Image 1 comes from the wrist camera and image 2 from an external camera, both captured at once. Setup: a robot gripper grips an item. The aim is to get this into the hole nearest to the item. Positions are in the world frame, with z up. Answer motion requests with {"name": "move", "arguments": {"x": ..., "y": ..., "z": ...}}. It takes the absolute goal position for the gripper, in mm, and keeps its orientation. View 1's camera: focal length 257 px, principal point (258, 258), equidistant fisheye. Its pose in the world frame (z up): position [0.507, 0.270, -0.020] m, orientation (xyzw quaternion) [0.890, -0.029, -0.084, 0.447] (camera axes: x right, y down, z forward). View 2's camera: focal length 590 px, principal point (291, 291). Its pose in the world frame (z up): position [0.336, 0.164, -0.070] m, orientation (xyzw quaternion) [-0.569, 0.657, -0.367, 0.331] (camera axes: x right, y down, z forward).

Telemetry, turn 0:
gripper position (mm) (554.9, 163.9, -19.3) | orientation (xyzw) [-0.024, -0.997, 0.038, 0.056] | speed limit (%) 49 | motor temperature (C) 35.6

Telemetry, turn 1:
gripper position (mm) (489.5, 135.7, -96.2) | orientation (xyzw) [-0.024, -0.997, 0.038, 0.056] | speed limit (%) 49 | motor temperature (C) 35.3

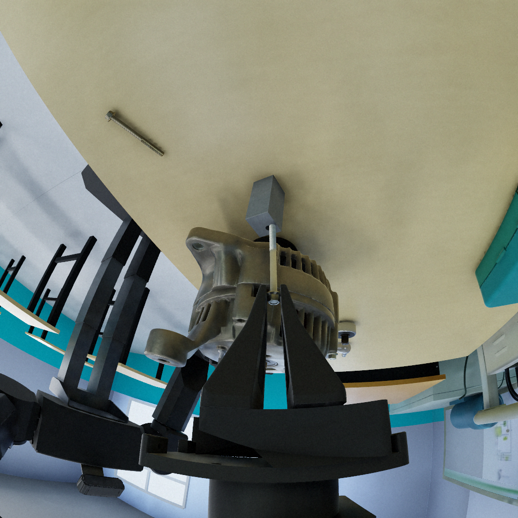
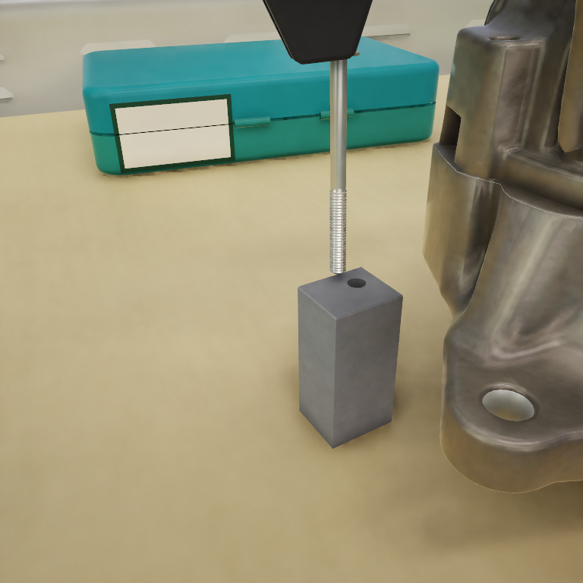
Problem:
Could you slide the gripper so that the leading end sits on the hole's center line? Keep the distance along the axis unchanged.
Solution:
{"name": "move", "arguments": {"x": 486.2, "y": 130.8, "z": -96.2}}

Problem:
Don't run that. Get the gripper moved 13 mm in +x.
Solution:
{"name": "move", "arguments": {"x": 502.5, "y": 135.7, "z": -96.2}}

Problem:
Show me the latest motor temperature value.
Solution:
35.3 C
